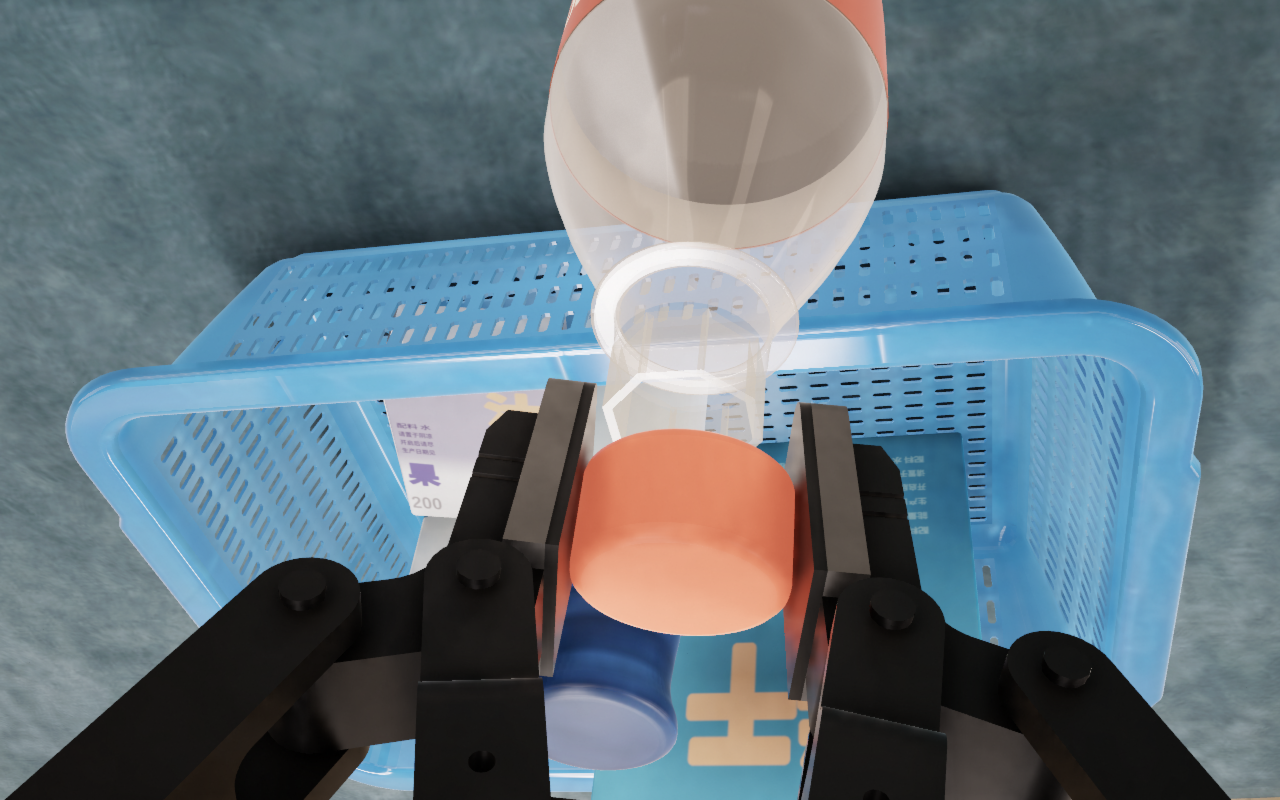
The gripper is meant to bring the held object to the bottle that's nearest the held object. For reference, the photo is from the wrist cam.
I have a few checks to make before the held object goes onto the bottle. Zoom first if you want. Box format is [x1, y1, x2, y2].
[490, 280, 900, 690]
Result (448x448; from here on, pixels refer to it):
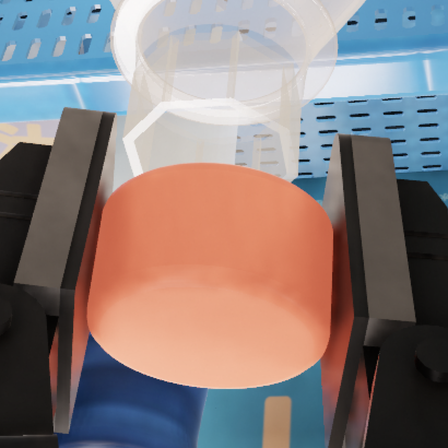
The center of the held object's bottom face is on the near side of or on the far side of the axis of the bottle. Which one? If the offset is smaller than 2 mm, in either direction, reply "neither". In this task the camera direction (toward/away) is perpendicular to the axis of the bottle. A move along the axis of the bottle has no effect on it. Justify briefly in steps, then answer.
Leading end at (217, 222), bottle at (210, 158)
Gap along the axis ≈ 13.4 mm
Pushed straight on, it lands at (224, 143)
Its miss has a component of 16.0 px to the near side
Scale that way ≈ 4.97 px/mm
Offset = 16.0 / 4.97 = 3.2 mm
=> Near side
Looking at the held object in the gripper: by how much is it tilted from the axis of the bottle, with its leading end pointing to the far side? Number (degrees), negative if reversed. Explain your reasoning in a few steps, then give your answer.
Leading end at (217, 222)
10 mm back along its center line: (211, 291)
If it were straight, that would be at (211, 286)
The difference has a component of 5.8 px to the far side
At about 4.85 px/mm, that's 5.8 / 4.85 = 1.2 mm
Its rear end leans asin(1.2 / 10) = 7° that way, so its leading end points to the near side
=> -7
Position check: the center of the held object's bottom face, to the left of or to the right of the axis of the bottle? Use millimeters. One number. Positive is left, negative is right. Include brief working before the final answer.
Leading end at (217, 222), bottle at (210, 158)
Gap along the axis ≈ 13.4 mm
Pushed straight on, it lands at (224, 143)
Its miss has a component of 12.6 px right
Scale that way ≈ 7.49 px/mm
Offset = 12.6 / 7.49 = 1.7 mm
=> -1.7
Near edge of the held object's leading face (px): (224, 156)
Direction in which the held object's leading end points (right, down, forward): [0.10, -0.81, 0.58]
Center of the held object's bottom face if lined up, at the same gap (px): (203, 236)
